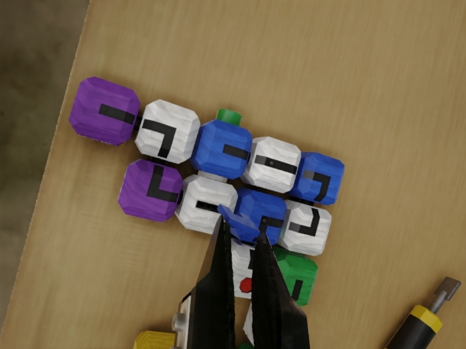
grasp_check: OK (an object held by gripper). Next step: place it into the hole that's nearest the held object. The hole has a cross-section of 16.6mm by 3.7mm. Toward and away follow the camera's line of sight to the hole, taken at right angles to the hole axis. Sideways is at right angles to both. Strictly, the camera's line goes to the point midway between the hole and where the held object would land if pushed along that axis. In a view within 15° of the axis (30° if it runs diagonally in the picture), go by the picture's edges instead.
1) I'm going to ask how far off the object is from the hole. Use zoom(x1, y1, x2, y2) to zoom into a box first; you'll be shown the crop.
zoom(160, 160, 260, 260)
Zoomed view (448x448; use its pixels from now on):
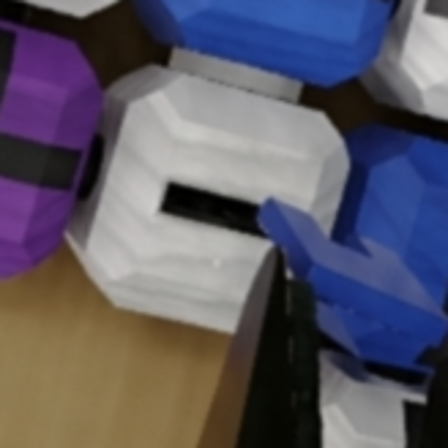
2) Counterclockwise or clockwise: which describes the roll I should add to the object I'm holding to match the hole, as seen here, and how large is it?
Counterclockwise, 9°.
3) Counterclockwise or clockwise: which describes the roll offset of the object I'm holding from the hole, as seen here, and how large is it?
Clockwise, 9°.
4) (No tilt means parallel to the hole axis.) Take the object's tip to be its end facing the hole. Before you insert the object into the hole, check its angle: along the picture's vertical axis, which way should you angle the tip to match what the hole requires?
Down
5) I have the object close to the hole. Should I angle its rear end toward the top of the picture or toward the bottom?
Top
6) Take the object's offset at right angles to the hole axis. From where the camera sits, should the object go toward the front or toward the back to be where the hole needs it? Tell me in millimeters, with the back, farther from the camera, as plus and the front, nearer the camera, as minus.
-4.3 mm
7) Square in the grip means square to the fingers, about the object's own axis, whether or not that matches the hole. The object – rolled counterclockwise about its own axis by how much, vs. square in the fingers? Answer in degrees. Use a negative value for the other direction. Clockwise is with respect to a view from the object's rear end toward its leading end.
-8
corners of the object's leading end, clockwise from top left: (264, 191), (381, 243), (372, 259), (255, 208)
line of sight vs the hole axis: 17 degrees
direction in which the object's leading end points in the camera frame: [-0.26, -0.25, 0.93]
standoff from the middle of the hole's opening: 16.4 mm
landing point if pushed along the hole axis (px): (276, 203)
